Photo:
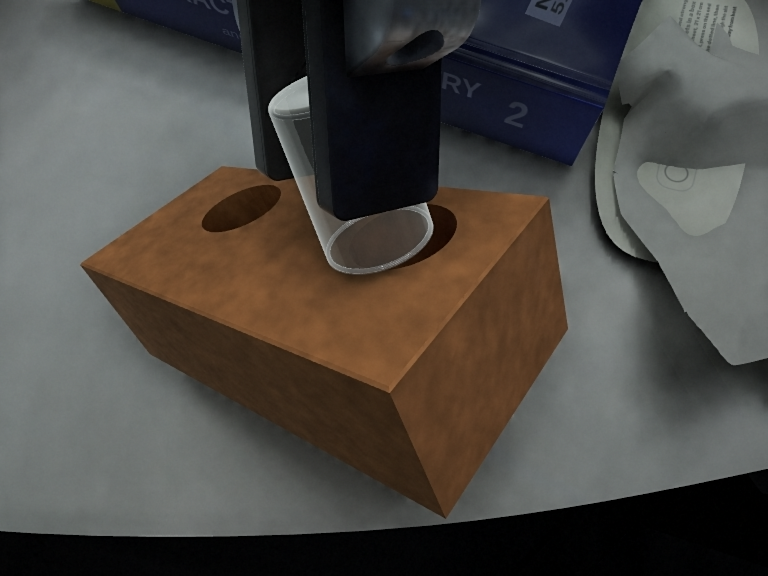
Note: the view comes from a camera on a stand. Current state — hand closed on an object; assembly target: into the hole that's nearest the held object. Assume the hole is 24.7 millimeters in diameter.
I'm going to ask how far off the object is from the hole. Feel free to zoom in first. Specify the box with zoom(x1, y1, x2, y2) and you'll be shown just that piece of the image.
zoom(220, 90, 520, 390)
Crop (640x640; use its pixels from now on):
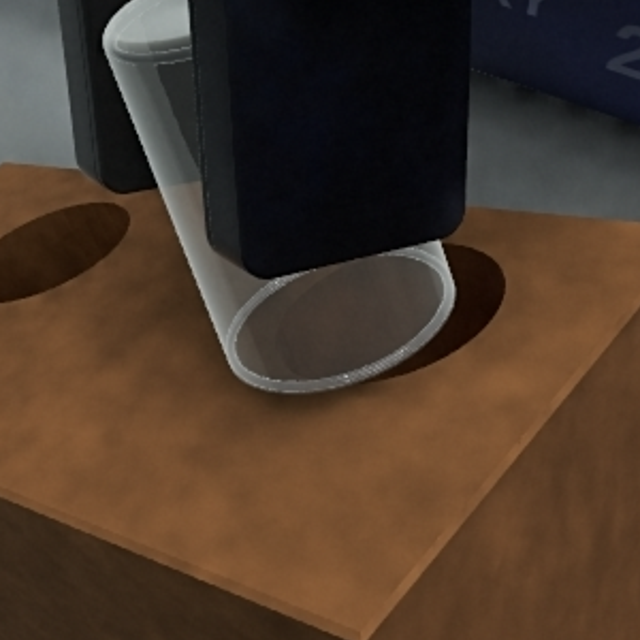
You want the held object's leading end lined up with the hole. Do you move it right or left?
right
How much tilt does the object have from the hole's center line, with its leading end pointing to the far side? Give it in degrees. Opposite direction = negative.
+1
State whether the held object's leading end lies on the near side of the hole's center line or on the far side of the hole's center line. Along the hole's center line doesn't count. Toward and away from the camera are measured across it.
near side
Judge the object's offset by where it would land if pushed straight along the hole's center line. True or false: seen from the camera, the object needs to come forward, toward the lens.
False
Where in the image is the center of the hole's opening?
(388, 309)
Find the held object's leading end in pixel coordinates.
(339, 318)
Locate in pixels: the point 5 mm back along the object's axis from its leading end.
(324, 277)
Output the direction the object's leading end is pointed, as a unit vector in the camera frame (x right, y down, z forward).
[0.29, 0.76, 0.59]
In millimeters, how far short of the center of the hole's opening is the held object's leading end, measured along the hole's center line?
2.2 mm
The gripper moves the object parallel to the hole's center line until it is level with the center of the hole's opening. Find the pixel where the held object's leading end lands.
(345, 335)
